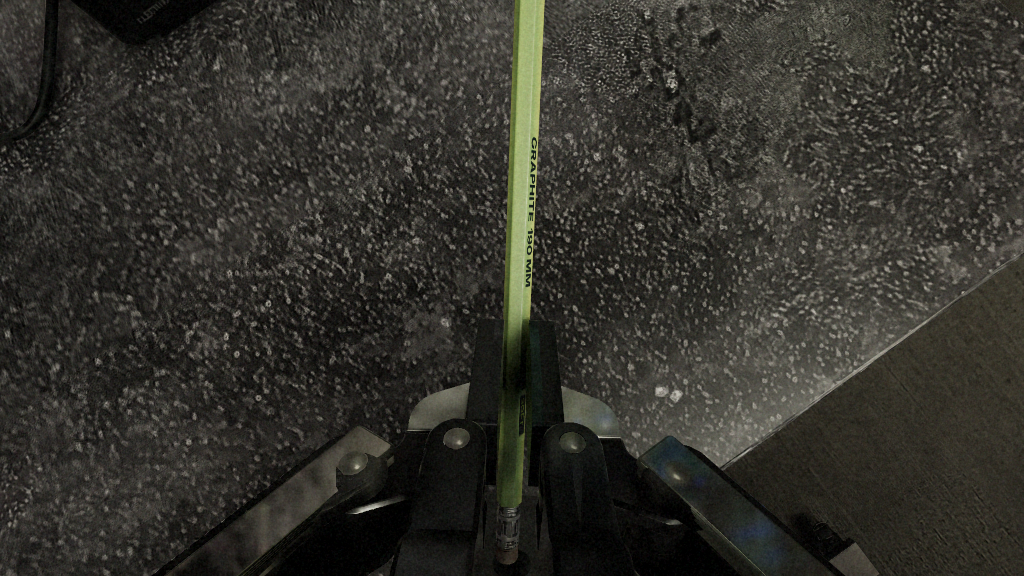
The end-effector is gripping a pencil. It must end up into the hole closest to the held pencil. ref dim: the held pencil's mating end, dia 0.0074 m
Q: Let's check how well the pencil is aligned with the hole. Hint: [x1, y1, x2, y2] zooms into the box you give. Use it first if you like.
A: [420, 456, 540, 576]
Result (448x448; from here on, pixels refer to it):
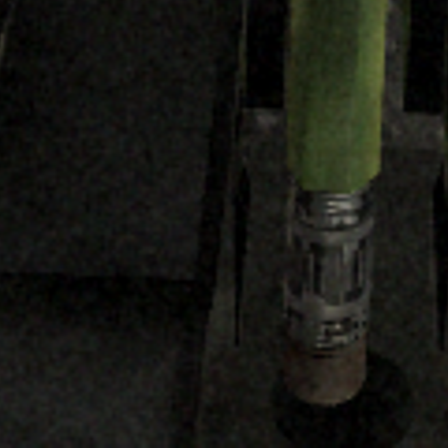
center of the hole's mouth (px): [342, 401]
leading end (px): [323, 379]
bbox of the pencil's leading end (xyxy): [282, 350, 364, 409]
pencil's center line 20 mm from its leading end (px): [332, 160]
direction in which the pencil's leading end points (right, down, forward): [-0.04, 0.98, 0.17]
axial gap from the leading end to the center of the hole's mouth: 2 mm
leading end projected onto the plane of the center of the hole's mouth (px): [322, 398]
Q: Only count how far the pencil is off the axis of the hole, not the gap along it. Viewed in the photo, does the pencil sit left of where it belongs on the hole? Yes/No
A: Yes
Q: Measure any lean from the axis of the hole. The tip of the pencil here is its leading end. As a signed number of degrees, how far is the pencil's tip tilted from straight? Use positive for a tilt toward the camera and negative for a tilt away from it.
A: +5°
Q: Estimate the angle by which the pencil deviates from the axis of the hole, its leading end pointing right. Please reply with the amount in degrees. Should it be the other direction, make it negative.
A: 1
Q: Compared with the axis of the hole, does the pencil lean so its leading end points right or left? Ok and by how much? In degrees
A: 1 degree right
